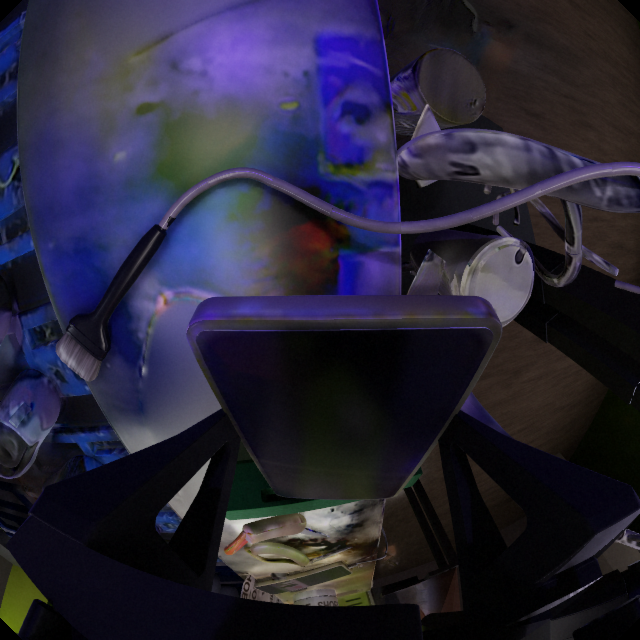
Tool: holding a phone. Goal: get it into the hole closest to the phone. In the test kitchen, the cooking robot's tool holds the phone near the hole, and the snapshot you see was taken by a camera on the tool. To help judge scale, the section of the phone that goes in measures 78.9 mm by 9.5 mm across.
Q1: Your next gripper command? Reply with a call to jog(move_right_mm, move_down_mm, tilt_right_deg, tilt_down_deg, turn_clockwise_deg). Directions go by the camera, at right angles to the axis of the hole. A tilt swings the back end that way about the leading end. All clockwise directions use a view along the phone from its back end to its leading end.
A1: jog(-11.3, -5.0, -1, 1, -14)
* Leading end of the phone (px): (336, 493)
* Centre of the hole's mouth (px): (319, 487)
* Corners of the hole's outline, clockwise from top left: (260, 489), (374, 467), (378, 481), (262, 502)
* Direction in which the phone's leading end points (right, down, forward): [0.03, 0.73, 0.68]
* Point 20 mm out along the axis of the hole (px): (317, 479)
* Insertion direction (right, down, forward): [0.04, 0.73, 0.69]
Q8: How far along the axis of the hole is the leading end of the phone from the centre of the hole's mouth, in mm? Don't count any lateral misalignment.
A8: Hard to tell from this far: about 0 to 7 mm. A closer look would settle it.
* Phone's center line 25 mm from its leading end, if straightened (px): (336, 484)
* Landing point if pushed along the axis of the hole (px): (336, 493)
